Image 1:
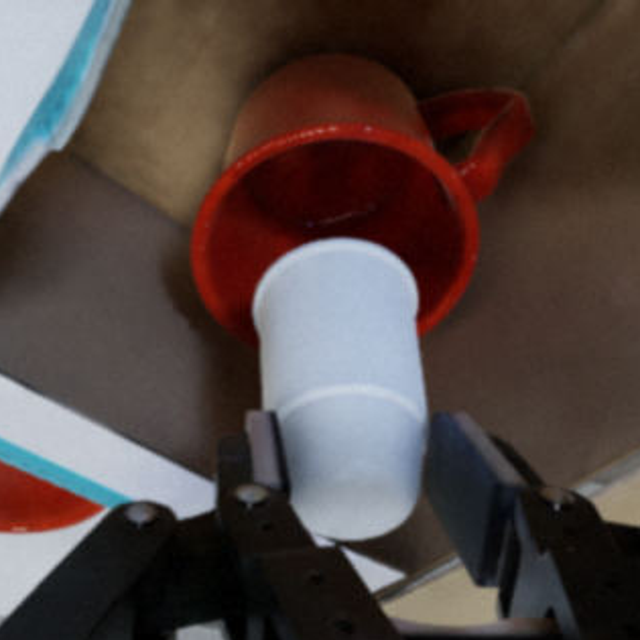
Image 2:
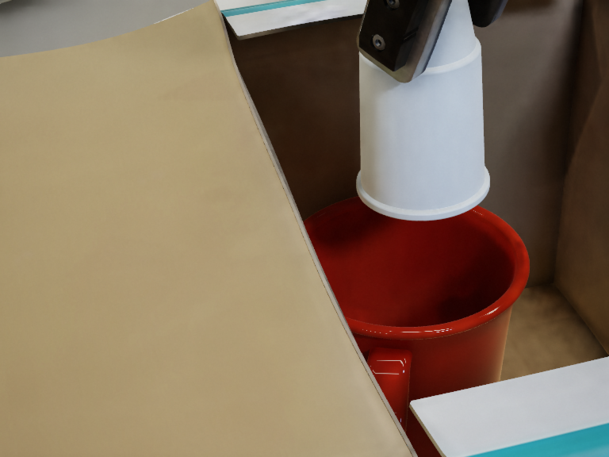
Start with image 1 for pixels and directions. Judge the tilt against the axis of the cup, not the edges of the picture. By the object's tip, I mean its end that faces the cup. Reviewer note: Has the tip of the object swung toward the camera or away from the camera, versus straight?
The tip has swung 2° toward the camera.

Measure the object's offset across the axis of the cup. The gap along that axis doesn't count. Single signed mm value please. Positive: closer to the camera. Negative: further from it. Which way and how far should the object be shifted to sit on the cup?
-7.2
